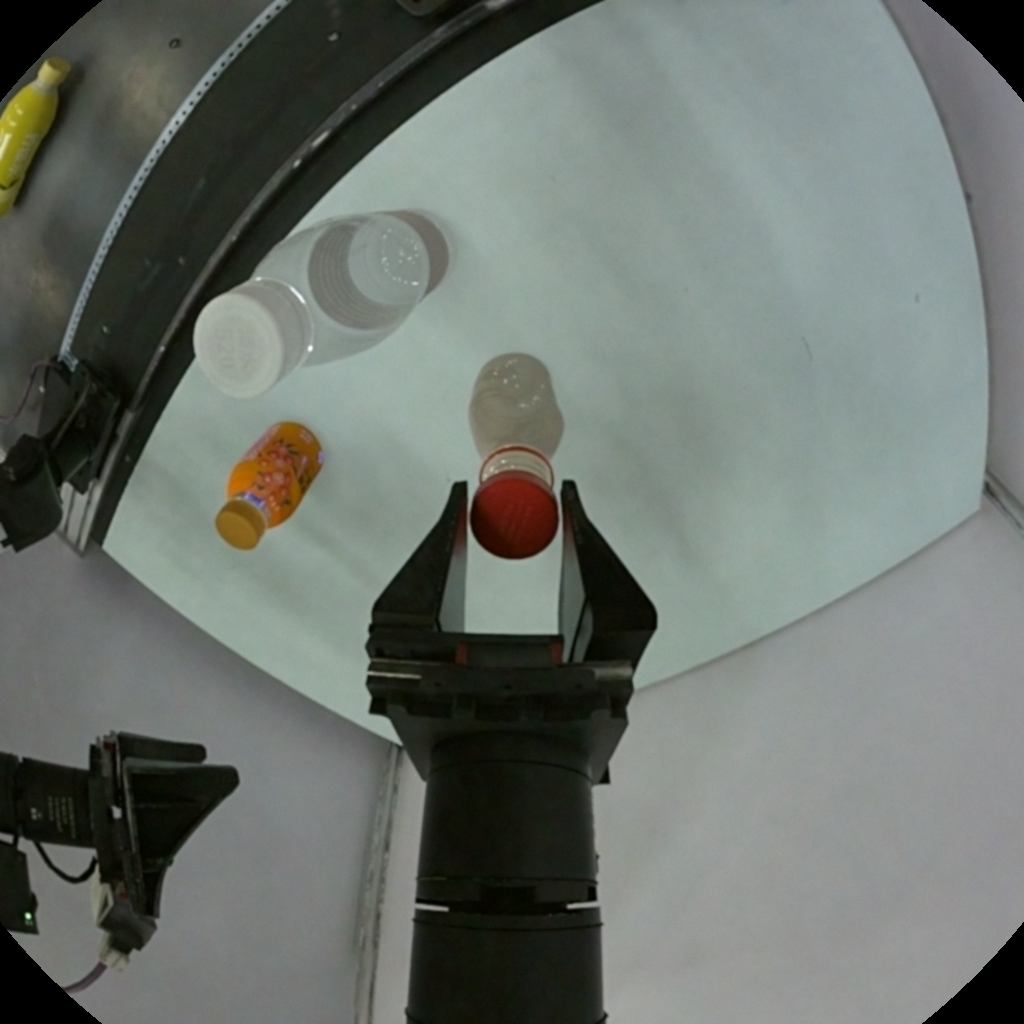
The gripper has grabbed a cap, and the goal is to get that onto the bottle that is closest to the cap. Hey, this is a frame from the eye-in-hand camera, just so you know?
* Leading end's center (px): (514, 510)
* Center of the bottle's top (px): (516, 493)
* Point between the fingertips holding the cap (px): (514, 509)
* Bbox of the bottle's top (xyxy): [483, 466, 549, 519]
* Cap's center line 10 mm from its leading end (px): (514, 520)
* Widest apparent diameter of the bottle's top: 66 px
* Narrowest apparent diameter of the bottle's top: 53 px
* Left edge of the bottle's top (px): (482, 493)
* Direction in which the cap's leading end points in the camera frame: [0.03, -0.43, 0.90]
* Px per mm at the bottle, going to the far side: 1.6
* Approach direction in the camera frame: [0.02, -0.63, 0.78]
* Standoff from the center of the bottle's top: 2.6 cm
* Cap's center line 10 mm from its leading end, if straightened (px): (514, 525)
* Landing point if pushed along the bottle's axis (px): (515, 477)
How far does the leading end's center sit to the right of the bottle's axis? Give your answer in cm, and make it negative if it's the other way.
-0.1
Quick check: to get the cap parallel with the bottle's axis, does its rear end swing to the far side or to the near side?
Far side
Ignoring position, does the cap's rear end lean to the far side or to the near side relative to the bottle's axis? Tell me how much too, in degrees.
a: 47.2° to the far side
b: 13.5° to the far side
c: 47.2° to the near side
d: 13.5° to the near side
d
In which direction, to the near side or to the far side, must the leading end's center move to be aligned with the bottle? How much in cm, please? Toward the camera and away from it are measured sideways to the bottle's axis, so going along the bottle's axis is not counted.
Far side, 1.0 cm
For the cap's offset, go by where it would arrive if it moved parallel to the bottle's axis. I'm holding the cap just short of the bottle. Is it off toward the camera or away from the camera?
It's off toward the camera.
